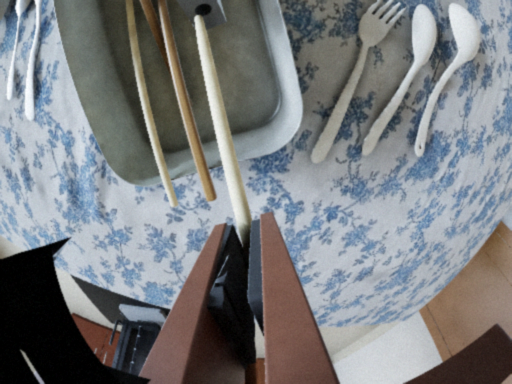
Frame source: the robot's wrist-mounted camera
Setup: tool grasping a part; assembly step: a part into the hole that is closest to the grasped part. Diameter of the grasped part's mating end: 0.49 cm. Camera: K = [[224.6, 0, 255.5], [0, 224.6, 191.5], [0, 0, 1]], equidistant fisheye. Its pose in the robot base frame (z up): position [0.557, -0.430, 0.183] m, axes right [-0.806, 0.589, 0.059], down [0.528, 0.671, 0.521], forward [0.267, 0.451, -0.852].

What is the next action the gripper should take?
Shift the part 3 mm right and 3 mm closer to the camera. Then guide it straight in.
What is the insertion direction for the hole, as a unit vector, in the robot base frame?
[-0.31, -0.77, -0.55]
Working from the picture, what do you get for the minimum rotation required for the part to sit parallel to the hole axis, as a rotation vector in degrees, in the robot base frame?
[0, 0, 0]
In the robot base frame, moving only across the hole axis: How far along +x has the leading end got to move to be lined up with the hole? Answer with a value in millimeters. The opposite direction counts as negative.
-4
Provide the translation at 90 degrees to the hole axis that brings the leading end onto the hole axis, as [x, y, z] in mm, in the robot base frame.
[-3.7, -0.1, 2.2]
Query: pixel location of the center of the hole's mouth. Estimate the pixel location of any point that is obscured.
[203, 9]
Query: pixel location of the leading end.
[198, 16]
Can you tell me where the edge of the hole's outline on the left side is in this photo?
[194, 11]
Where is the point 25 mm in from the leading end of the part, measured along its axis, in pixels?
[205, 52]
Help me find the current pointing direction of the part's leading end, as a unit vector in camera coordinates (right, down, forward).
[-0.24, -0.97, 0.04]
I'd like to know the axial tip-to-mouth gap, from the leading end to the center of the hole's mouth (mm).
1
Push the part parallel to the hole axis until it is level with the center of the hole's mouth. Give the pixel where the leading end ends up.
[198, 15]
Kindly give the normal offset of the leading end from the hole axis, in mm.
4
